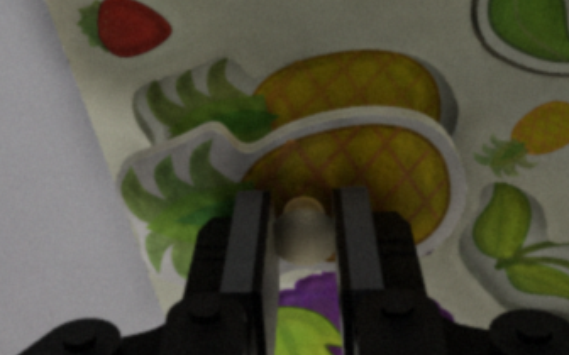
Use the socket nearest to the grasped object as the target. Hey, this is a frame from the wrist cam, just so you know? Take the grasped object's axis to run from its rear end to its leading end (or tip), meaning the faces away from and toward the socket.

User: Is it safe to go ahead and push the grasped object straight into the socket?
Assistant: No. Tilt the grasped object's rear end 4° left and 8° away from the camera, pivoting on its leading end. Shift the grasped object 1 mm left. Then push it straight in.

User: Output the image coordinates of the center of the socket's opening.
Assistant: (294, 129)

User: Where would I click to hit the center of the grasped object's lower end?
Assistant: (291, 192)

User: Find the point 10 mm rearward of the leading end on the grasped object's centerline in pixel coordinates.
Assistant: (290, 222)

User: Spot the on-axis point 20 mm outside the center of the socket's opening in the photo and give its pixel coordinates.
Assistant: (286, 191)

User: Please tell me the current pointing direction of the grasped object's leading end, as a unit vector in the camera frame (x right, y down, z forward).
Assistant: [0.09, -0.46, 0.88]

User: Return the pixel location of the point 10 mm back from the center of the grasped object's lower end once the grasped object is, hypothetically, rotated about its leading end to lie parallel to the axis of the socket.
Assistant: (286, 227)

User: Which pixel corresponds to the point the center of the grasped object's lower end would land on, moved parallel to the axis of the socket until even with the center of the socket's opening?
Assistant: (298, 129)
